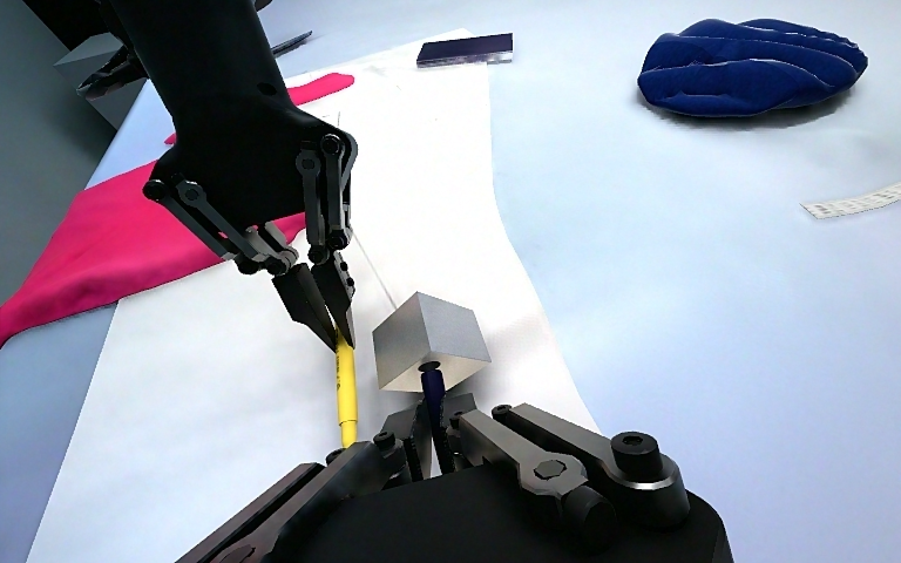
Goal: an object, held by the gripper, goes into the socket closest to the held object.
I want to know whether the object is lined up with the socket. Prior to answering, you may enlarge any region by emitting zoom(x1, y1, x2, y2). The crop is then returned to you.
zoom(390, 350, 510, 470)
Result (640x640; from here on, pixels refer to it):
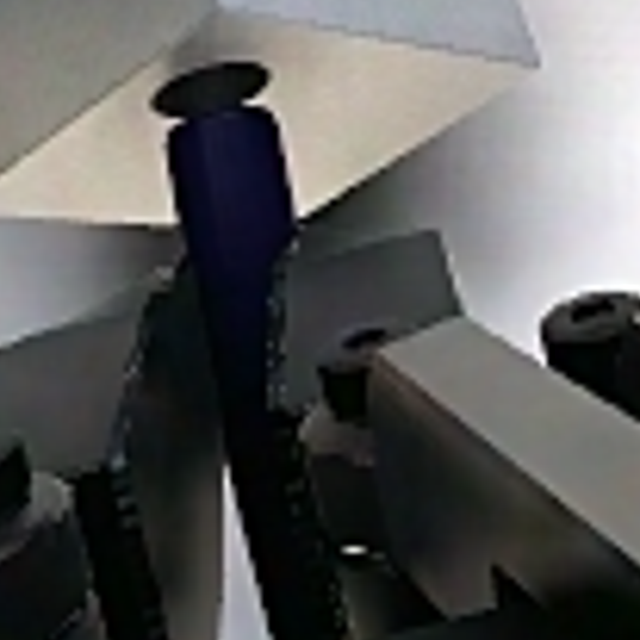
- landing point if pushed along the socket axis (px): (210, 84)
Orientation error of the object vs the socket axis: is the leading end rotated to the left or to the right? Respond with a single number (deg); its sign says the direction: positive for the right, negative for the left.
3
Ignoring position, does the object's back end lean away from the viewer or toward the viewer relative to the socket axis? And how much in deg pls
away, 8 degrees
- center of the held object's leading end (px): (219, 123)
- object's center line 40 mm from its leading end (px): (305, 594)
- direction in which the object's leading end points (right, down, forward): [-0.21, -0.85, 0.49]
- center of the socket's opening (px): (210, 91)
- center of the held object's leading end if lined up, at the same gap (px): (219, 129)
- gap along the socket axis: 4.0 mm
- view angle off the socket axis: 67 degrees
